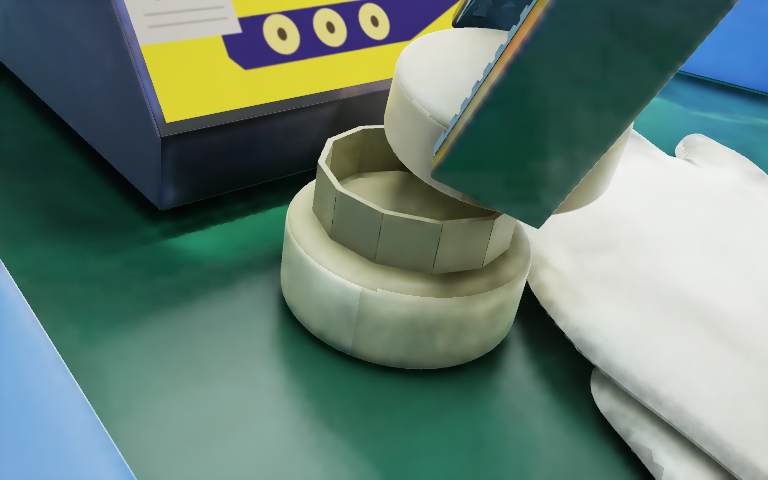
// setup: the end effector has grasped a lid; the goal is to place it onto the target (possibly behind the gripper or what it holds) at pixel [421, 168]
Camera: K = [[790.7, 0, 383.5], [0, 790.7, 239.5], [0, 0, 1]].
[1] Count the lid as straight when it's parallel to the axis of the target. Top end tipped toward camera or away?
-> toward
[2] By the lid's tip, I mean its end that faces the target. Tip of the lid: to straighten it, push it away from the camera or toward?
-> Toward
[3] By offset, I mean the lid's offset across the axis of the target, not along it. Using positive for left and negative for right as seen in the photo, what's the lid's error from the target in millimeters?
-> -15 mm
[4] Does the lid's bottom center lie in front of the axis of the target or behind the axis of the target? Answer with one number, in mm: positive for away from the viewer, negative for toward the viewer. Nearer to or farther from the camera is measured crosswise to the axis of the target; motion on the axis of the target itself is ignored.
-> 8
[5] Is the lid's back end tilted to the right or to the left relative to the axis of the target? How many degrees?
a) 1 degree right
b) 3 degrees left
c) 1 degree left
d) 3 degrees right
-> d
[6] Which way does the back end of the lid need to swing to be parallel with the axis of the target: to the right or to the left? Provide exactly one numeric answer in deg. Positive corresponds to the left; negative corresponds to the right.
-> 3
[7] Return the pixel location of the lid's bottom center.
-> (497, 143)
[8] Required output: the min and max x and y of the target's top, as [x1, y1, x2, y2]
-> [320, 123, 521, 224]
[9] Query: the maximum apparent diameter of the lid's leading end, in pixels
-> 235
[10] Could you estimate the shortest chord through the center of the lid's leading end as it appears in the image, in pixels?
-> 124
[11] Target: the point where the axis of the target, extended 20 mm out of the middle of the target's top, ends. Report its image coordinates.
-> (438, 84)
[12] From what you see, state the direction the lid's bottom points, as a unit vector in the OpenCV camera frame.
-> [-0.17, 0.74, 0.65]
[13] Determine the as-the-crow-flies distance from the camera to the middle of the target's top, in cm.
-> 17.7 cm
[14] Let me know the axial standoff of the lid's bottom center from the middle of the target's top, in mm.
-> 6
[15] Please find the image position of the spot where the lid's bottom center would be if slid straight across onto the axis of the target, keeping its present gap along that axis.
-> (426, 144)
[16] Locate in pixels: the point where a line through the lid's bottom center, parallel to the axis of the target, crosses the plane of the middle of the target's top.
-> (491, 167)
